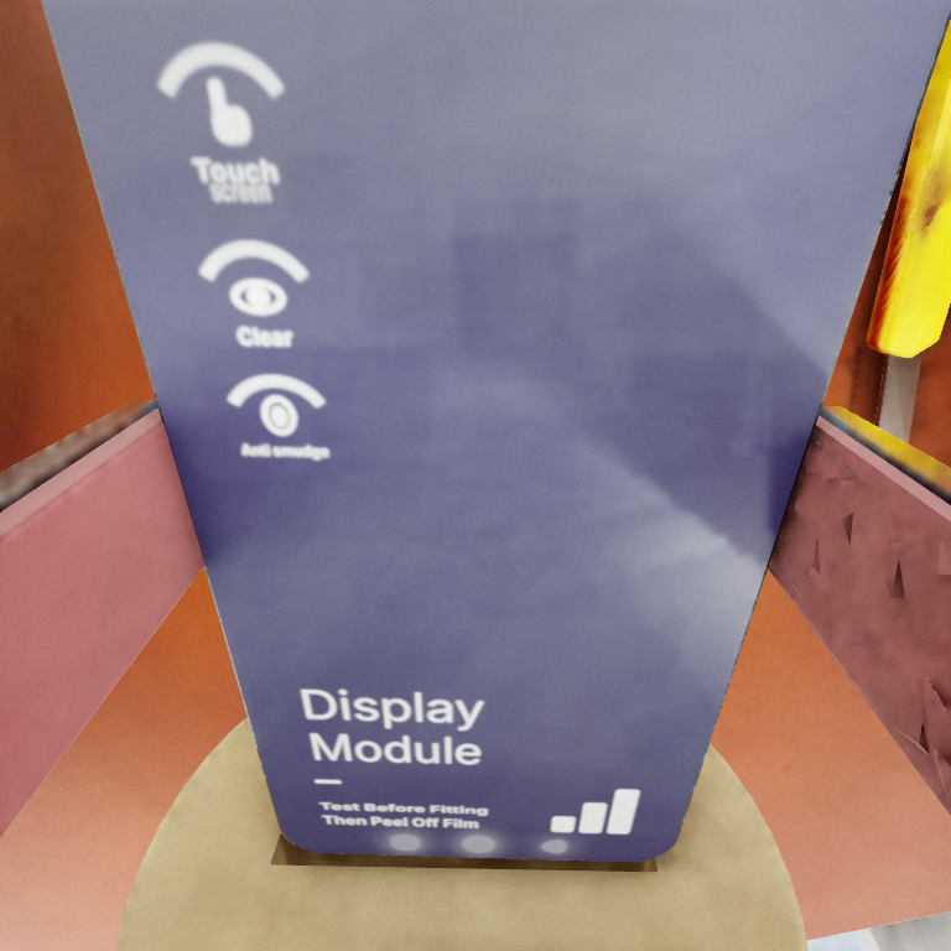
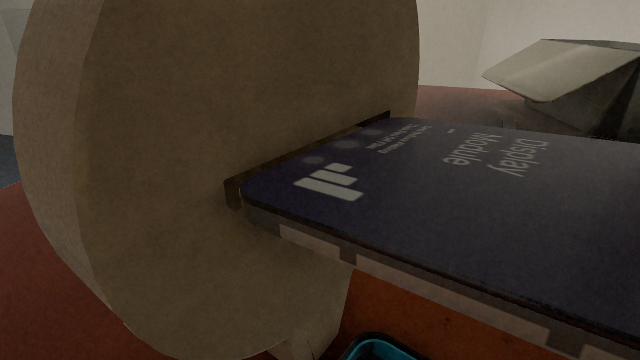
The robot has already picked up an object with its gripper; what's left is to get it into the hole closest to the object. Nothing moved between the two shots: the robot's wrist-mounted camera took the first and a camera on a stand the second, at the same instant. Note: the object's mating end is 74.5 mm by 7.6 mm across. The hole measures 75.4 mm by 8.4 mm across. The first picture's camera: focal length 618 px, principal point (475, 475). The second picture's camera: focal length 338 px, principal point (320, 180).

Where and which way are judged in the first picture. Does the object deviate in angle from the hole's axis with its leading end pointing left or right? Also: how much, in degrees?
0 deg

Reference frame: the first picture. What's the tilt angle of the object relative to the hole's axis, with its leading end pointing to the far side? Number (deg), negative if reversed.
4

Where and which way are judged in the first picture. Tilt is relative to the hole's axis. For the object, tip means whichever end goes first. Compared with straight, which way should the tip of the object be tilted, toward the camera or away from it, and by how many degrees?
Toward the camera, 4°

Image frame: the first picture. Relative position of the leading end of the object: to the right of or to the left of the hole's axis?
Right

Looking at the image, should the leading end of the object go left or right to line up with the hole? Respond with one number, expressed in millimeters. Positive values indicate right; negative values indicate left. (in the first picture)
-2.6

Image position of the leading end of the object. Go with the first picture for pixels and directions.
(477, 840)

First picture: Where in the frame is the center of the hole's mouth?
(464, 847)

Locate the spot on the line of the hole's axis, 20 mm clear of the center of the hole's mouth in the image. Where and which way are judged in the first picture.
(463, 780)

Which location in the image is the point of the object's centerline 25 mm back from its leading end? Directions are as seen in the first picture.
(478, 764)

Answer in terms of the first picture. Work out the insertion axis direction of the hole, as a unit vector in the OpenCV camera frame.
[-0.01, 0.89, 0.46]

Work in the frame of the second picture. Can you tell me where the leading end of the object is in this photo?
(331, 153)

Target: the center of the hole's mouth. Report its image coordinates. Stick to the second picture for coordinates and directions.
(330, 148)

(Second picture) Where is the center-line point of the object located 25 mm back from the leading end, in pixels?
(417, 170)

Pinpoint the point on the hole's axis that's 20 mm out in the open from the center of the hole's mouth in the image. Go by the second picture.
(394, 166)

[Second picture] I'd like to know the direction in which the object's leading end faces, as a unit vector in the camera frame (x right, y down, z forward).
[-0.80, -0.21, 0.56]

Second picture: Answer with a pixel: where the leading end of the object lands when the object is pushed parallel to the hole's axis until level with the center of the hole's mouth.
(325, 151)

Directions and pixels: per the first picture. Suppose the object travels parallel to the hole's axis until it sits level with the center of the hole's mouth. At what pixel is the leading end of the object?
(477, 847)

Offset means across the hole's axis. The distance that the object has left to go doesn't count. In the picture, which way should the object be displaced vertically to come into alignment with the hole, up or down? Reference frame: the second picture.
Up

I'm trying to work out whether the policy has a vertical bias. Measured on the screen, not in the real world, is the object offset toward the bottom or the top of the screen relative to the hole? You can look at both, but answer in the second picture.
Bottom
